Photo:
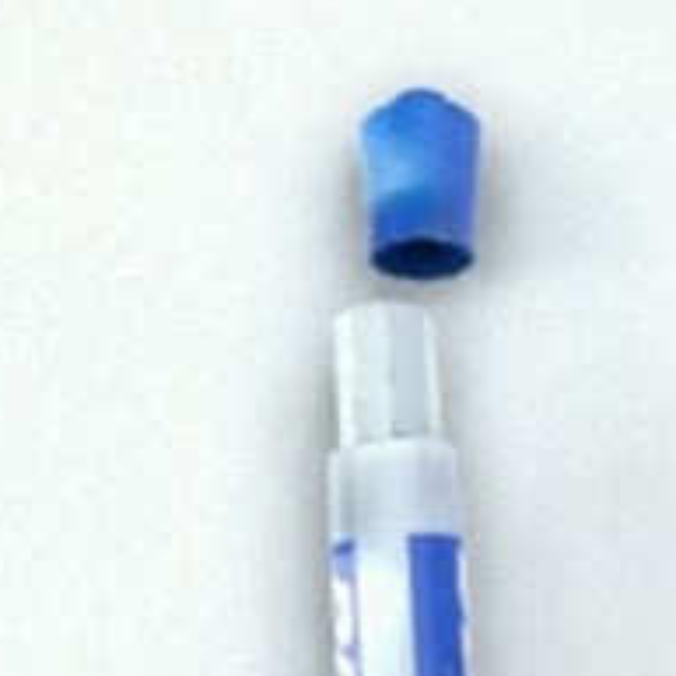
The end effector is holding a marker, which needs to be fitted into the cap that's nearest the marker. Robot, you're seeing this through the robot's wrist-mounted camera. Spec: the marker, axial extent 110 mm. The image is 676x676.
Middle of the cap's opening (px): (421, 259)
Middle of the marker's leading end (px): (384, 319)
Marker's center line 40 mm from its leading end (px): (400, 615)
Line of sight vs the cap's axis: 65°
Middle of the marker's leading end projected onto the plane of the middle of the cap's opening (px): (384, 232)
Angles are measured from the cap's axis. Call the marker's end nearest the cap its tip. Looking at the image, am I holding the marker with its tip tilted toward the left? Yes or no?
Yes
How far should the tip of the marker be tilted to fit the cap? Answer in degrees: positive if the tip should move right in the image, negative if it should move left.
+3°
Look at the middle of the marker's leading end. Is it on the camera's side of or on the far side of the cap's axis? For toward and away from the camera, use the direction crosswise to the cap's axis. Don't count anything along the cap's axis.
Camera's side
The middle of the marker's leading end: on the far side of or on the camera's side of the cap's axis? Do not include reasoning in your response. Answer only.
Camera's side
